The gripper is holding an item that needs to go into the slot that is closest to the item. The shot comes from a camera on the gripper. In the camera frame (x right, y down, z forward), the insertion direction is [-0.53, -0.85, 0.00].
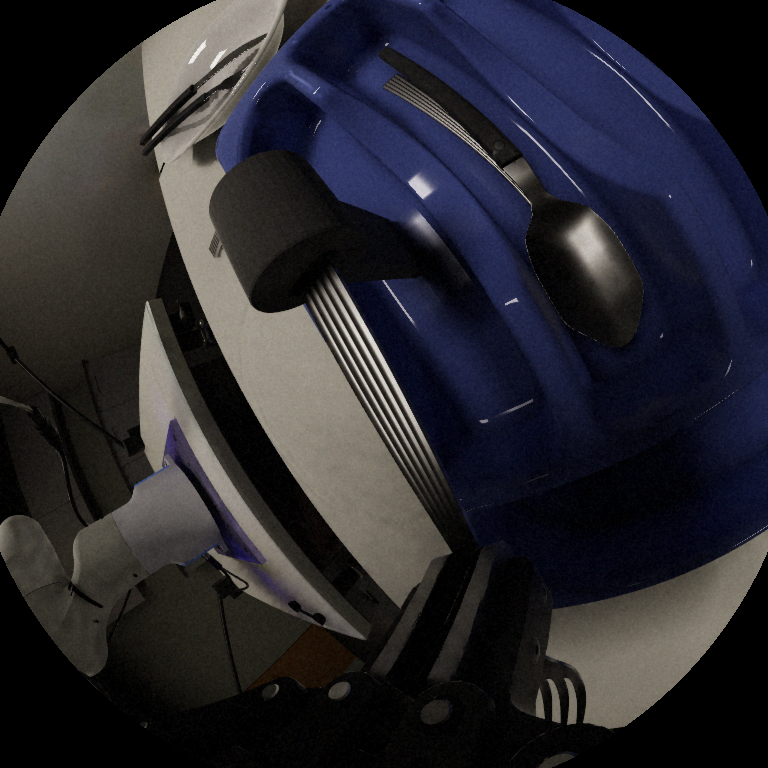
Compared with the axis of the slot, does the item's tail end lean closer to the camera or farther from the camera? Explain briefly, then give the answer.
If it were straight, the item would be seen about 65° from end-on
It's seen about 57° from end-on
Its tail end leans 65 - 57 = 8° closer to the camera, so its leading end points farther from the camera
=> Closer
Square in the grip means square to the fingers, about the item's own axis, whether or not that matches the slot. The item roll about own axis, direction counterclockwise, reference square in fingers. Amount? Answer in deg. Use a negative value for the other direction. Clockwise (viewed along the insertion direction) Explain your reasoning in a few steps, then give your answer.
Across its leading end, its midline runs from (302, 296) to (330, 260)
Square in the fingers, that would run from (300, 296) to (332, 260)
So it's rolled about 7° counterclockwise
=> 7
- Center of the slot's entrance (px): (310, 274)
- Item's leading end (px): (315, 279)
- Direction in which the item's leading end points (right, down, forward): [-0.49, -0.86, 0.15]
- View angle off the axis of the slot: 64 degrees
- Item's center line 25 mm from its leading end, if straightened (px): (364, 357)
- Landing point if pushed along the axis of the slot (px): (312, 274)
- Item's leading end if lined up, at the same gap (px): (313, 279)
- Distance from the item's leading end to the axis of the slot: 0.9 mm
